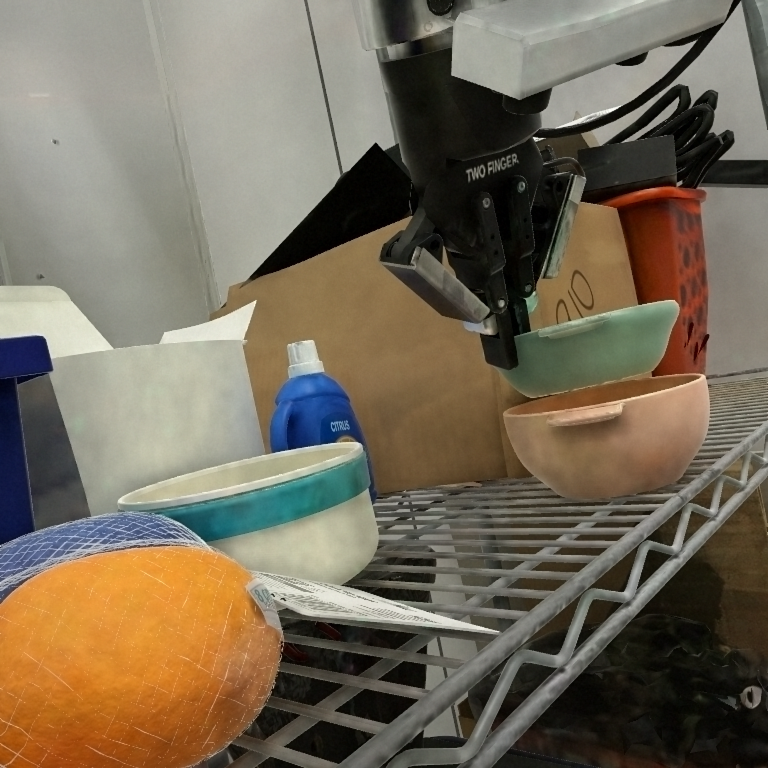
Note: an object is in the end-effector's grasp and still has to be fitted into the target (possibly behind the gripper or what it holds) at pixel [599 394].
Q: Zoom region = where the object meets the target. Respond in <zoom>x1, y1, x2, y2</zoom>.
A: <zoom>368, 140, 768, 540</zoom>
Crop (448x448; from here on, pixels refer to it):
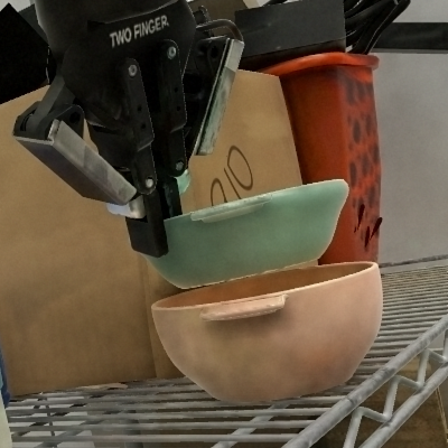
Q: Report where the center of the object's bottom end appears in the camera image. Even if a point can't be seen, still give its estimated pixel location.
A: (249, 273)
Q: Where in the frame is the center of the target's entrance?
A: (259, 284)
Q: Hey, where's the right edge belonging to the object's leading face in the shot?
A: (323, 257)
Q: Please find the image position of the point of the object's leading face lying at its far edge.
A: (249, 271)
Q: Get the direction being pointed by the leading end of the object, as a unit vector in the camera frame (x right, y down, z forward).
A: [0.23, 0.97, -0.03]
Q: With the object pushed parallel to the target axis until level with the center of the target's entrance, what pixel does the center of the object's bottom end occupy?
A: (251, 284)
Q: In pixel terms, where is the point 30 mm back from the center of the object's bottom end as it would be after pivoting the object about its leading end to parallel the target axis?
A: (238, 221)
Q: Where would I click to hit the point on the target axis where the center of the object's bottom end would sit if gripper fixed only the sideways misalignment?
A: (256, 273)
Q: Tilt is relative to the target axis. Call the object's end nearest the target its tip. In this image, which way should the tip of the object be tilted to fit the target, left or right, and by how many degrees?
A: Left, 2 degrees
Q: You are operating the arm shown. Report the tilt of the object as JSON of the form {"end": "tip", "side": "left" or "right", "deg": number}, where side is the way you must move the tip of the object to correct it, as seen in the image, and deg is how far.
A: {"end": "tip", "side": "left", "deg": 2}
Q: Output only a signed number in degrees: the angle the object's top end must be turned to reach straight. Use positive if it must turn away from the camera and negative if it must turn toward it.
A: -3
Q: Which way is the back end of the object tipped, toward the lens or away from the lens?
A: Away from the lens
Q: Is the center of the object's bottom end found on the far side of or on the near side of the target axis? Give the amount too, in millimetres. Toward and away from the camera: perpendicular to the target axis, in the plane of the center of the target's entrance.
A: Can't tell exactly from this view: probably between 8.0 mm to the far side and 35.0 mm to the far side. I'd look again from closer, or from another side.
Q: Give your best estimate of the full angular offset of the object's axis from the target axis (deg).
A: 3 deg
